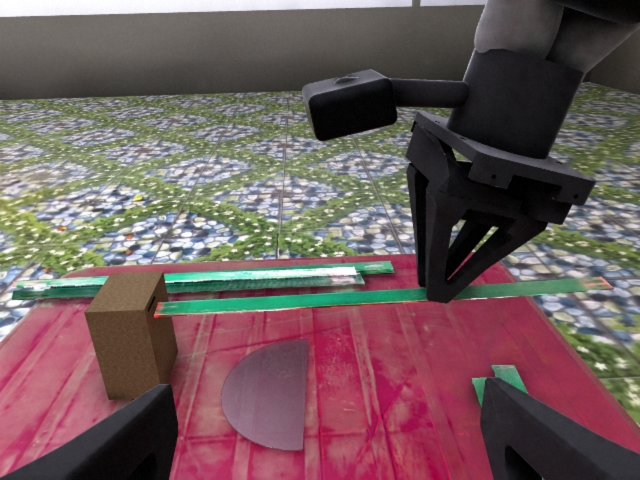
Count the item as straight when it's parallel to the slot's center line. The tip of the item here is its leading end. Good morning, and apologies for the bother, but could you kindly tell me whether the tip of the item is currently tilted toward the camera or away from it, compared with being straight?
Toward
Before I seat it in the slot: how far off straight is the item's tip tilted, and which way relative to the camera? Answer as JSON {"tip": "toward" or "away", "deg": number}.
{"tip": "toward", "deg": 3.8}
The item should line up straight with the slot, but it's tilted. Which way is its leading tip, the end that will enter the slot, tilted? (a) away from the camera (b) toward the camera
b
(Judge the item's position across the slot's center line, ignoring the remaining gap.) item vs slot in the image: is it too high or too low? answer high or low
low
